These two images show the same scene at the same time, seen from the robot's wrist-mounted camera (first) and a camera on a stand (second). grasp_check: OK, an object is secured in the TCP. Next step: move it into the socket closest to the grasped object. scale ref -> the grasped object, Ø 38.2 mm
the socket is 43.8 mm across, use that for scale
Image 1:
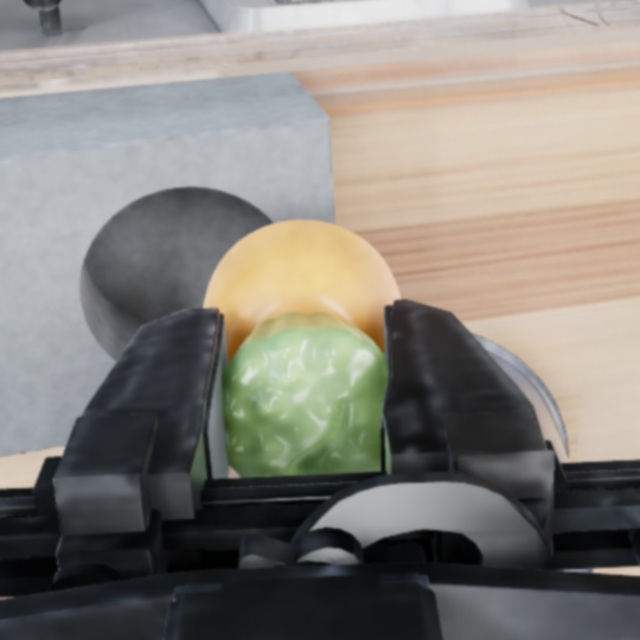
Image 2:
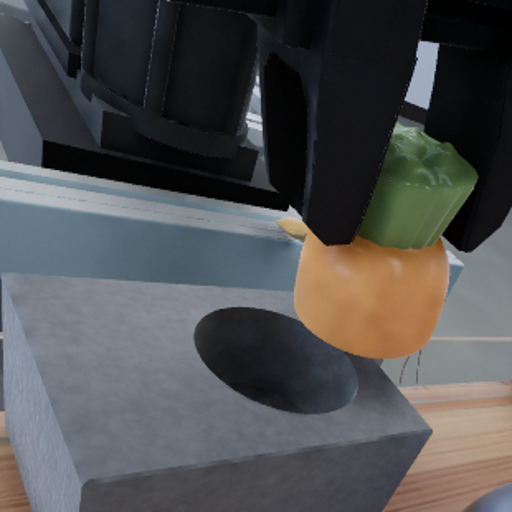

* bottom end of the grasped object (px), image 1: (302, 307)
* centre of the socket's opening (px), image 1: (189, 289)
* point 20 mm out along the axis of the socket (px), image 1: (199, 334)
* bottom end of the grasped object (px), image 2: (363, 316)
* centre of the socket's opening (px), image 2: (279, 356)
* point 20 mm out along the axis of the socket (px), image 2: (304, 288)
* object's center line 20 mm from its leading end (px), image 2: (381, 246)
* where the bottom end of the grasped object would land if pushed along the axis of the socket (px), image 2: (345, 357)
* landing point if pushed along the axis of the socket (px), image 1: (289, 279)
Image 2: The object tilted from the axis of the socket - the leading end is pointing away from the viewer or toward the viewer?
away
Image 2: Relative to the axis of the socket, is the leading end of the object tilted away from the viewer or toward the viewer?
away
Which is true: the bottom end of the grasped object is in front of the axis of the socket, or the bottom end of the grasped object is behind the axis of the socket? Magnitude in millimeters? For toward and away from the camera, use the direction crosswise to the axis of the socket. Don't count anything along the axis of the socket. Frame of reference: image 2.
13.0 mm behind
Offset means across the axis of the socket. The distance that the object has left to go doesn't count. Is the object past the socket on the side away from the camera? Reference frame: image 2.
Yes
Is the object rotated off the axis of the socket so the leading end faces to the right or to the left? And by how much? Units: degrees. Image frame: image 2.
9° right
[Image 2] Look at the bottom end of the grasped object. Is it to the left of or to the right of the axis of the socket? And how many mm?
16.1 mm right
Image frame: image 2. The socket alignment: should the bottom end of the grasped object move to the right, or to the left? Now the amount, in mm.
16.1 mm left
